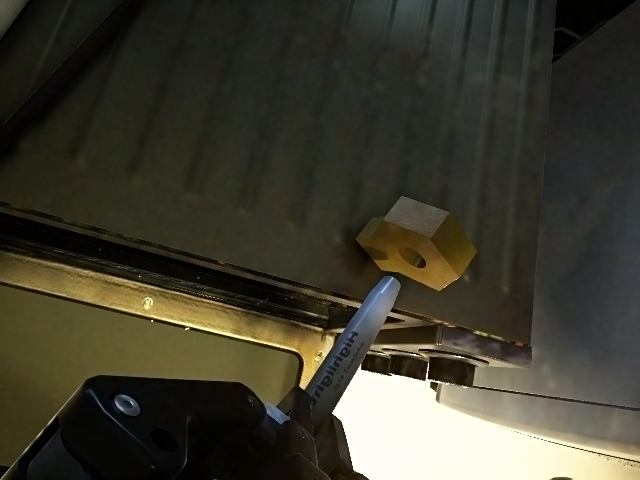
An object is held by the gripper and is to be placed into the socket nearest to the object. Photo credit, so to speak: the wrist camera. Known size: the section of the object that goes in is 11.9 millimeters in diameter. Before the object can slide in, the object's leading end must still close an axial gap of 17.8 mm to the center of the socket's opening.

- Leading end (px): (392,282)
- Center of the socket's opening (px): (411,257)
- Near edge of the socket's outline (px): (416,251)
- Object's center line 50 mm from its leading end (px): (339,366)
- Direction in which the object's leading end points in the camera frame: [0.53, -0.66, 0.53]
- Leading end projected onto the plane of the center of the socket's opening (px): (411,255)
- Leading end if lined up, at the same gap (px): (392,284)
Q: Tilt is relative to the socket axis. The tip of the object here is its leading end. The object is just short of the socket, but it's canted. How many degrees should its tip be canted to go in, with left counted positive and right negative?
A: -4°
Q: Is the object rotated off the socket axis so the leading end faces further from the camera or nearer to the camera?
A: Further
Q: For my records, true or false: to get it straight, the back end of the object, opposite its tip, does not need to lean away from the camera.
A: False
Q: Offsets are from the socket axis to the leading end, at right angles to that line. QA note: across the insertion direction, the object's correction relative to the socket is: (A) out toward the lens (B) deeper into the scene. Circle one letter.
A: B
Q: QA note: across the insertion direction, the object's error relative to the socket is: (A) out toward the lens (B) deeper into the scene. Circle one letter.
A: A
